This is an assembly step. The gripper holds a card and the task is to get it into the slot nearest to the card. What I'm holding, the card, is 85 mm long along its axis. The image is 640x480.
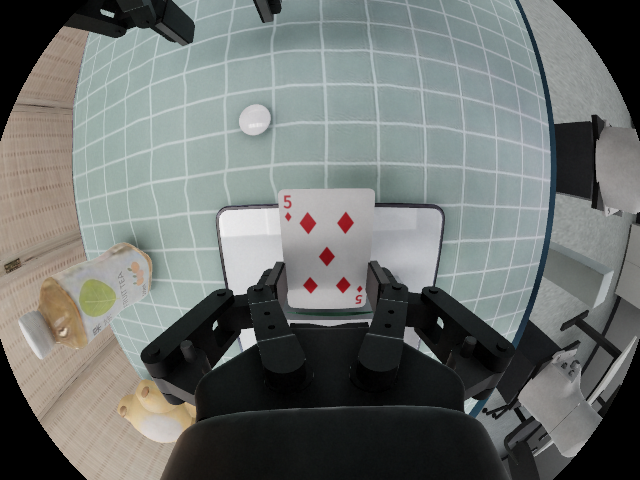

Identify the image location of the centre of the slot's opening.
(335, 314)
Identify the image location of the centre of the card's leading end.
(326, 308)
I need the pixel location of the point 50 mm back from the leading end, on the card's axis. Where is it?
(326, 245)
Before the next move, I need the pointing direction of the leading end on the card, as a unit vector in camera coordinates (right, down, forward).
[0.01, 0.91, 0.40]
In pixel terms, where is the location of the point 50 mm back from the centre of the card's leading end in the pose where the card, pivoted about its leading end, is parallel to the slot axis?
(326, 241)
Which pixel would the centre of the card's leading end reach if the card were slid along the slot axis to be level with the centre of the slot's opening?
(326, 312)
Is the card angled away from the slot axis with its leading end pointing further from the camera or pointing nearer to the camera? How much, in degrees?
further, 8°
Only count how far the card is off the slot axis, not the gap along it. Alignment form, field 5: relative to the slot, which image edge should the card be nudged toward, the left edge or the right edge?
Right edge
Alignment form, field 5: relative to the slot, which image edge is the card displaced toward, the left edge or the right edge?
Left edge
